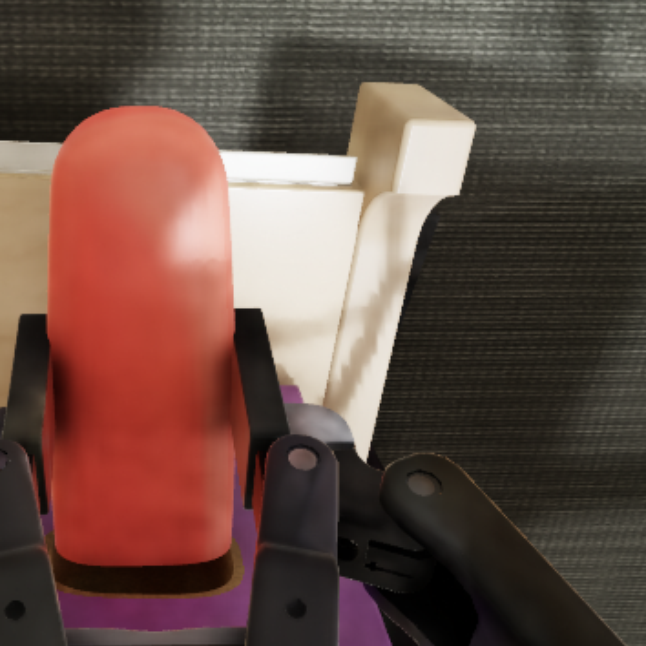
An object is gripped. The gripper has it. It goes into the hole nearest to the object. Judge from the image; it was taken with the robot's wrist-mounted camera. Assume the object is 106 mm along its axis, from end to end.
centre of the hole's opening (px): (141, 557)
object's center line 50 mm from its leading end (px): (140, 362)
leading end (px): (142, 534)
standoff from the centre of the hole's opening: 3.0 mm

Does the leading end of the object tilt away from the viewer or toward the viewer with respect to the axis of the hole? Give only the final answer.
away

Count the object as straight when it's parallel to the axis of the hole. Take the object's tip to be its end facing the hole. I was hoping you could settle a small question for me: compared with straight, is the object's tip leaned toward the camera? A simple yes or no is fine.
No
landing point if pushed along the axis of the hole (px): (142, 543)

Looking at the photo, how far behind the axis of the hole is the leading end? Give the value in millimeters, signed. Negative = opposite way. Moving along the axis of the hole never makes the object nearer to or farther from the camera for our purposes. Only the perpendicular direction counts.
+4.3

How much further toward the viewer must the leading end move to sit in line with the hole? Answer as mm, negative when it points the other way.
+4.3

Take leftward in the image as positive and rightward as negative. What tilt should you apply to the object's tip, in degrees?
3°
